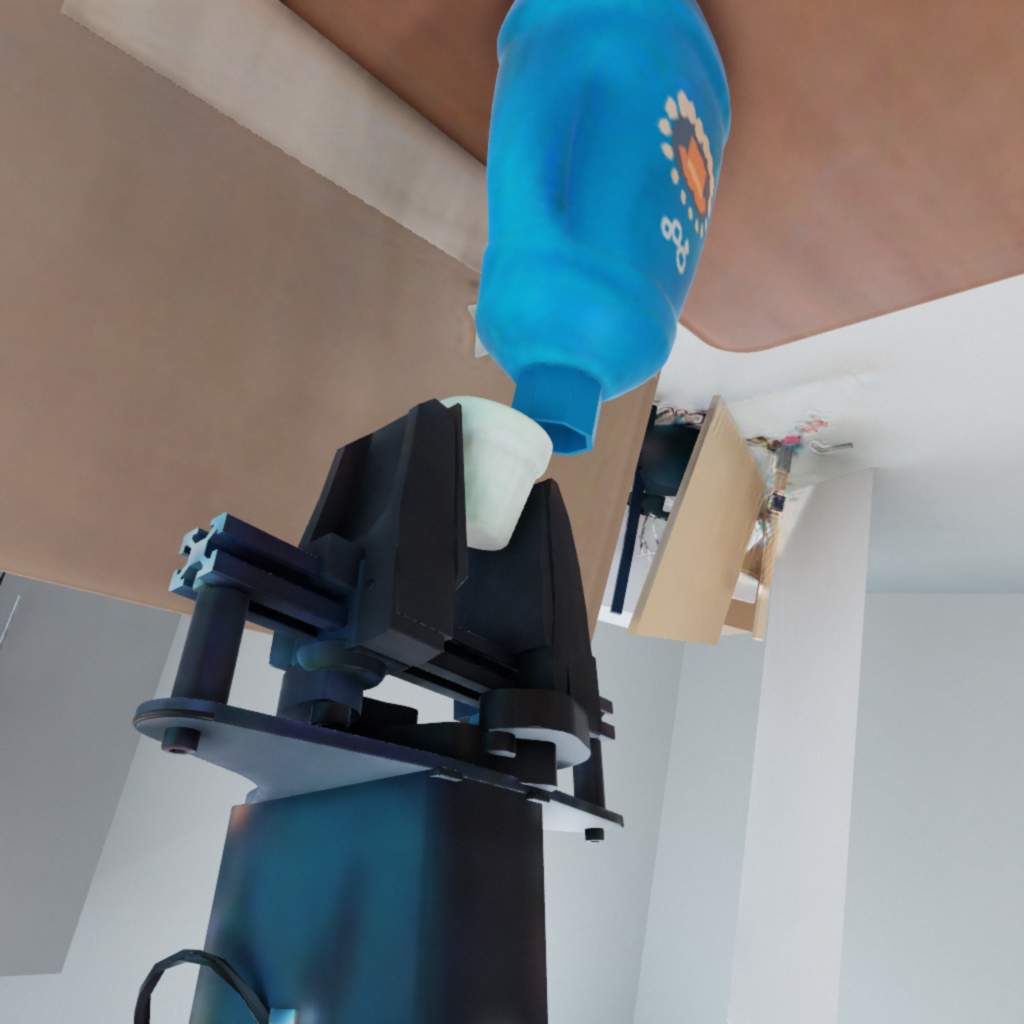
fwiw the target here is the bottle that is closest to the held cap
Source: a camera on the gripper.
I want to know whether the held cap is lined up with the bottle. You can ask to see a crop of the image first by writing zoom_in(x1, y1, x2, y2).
zoom_in(300, 310, 660, 670)
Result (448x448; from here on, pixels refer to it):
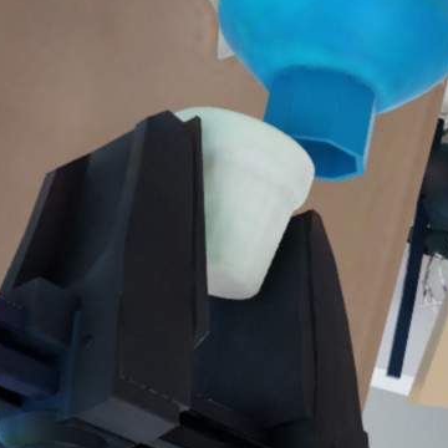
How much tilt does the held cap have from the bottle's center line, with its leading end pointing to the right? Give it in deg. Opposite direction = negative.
6
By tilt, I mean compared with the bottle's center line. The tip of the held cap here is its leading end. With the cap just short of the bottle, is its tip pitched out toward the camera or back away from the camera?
Back away from the camera
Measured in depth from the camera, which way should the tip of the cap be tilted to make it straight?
Toward the camera
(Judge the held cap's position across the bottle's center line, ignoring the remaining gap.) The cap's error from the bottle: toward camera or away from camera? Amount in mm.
Toward camera, 13 mm.
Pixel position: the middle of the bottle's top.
x=312, y=158
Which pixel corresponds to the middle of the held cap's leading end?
x=242, y=146
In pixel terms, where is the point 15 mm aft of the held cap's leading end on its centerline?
x=213, y=227
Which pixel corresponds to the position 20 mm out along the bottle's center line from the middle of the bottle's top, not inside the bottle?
x=290, y=261
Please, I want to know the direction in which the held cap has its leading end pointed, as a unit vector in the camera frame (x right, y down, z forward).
[0.31, -0.90, 0.30]
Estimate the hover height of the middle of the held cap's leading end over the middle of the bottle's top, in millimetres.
6 mm
